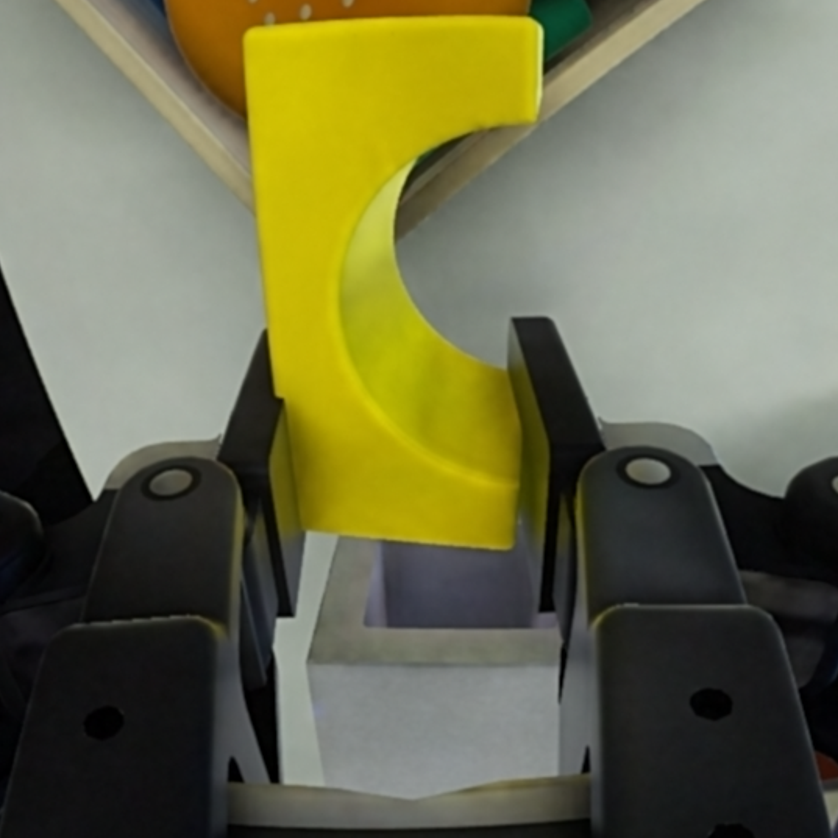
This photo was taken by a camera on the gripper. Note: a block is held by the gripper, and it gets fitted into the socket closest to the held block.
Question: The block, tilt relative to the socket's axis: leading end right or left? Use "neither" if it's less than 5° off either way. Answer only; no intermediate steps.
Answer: neither

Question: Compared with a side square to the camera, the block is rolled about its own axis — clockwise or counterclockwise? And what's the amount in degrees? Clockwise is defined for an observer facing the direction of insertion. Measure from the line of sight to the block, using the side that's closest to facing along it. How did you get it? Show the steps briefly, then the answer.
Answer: Across its leading end, its midline runs from (321, 469) to (521, 484)
Square to the camera, that would run from (318, 479) to (520, 473)
So it's rolled about 11° clockwise
So: 11° clockwise

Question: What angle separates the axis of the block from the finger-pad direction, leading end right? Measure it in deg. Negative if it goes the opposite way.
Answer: 0

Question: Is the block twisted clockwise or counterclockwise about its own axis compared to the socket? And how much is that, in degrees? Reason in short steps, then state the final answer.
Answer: Across its leading end, its midline runs from (321, 469) to (521, 484)
Matched to the socket, that would run from (319, 476) to (521, 477)
So it's rolled about 7° clockwise
So: 7° clockwise

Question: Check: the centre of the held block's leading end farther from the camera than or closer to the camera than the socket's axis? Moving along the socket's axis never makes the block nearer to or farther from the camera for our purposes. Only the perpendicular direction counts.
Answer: closer

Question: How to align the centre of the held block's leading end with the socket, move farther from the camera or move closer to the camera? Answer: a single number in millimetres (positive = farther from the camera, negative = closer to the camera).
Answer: 16.9

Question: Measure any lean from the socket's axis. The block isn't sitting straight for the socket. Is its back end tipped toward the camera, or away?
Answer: Toward

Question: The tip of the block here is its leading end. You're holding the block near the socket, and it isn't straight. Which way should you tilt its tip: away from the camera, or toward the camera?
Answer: toward

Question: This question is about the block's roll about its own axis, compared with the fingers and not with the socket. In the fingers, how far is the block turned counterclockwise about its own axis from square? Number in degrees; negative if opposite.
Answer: -11

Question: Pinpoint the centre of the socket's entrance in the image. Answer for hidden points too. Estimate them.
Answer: (459, 571)

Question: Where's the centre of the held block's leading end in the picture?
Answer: (419, 477)

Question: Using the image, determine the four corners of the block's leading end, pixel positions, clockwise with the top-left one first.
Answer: (347, 417), (526, 429), (514, 554), (289, 533)

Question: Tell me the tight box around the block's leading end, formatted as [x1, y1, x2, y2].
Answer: [289, 417, 526, 554]

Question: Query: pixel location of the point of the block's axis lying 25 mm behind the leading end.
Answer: (415, 307)

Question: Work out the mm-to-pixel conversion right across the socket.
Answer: 5.7

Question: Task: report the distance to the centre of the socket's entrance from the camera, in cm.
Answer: 13.3 cm

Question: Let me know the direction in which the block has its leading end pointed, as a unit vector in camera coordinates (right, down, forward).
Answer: [0.02, 0.86, 0.51]

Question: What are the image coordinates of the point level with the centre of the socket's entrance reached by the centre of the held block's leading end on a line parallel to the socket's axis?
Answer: (423, 631)
